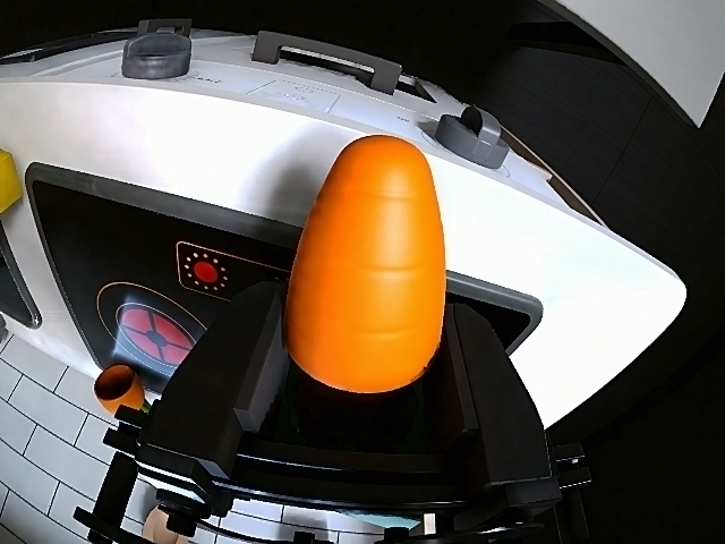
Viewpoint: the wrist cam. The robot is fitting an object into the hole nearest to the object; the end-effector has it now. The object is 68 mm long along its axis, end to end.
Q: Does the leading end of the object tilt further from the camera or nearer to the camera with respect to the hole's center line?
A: Nearer
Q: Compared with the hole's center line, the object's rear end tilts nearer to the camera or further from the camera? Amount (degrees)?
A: Further, 7 deg
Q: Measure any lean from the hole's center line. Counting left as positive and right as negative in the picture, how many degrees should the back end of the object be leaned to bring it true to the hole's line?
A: 4°
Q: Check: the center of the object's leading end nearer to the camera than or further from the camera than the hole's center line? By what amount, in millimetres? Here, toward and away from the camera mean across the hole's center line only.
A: Further, 2.5 mm
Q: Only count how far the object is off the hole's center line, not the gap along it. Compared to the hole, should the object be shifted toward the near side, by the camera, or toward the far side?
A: Toward the near side, 2.5 mm.
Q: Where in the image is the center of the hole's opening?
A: (353, 400)
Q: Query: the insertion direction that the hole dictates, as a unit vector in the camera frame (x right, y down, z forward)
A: [-0.03, 0.77, 0.64]
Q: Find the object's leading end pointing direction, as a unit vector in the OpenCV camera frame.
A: [-0.10, 0.84, 0.53]
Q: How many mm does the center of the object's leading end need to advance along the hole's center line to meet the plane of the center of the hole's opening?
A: 3.7 mm
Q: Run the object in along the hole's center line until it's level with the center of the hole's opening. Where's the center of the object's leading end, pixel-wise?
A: (354, 392)
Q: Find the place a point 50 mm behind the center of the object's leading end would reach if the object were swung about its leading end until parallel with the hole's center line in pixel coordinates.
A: (357, 239)
